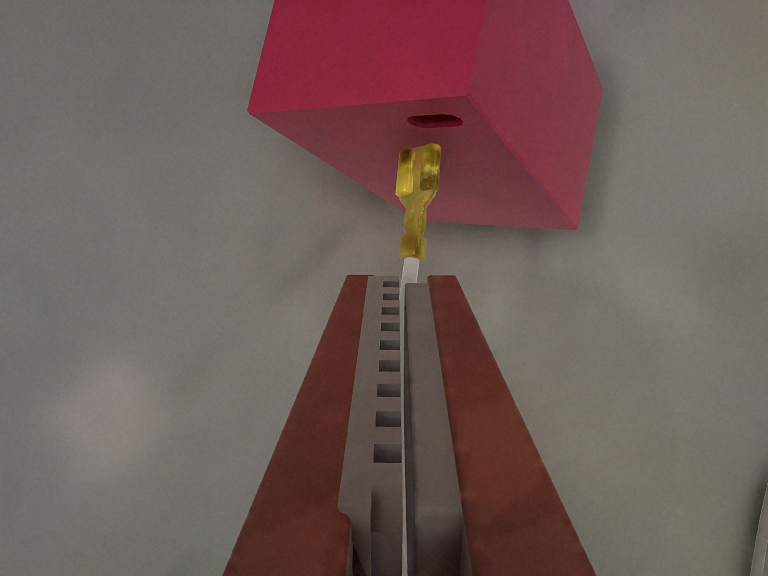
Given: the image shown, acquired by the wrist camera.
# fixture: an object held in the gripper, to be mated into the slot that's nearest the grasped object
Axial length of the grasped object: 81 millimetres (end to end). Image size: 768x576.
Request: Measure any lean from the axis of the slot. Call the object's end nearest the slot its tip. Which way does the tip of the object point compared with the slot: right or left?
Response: Left
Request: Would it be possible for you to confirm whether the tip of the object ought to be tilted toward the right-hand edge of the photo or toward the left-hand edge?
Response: It ought to be tilted toward the right-hand edge.
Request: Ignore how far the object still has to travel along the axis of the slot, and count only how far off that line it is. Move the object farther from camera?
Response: No
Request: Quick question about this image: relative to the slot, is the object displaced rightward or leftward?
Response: It's displaced leftward.
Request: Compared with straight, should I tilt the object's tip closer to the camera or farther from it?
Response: Closer to the camera.
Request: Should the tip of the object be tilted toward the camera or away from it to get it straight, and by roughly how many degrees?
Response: Toward the camera, 8°
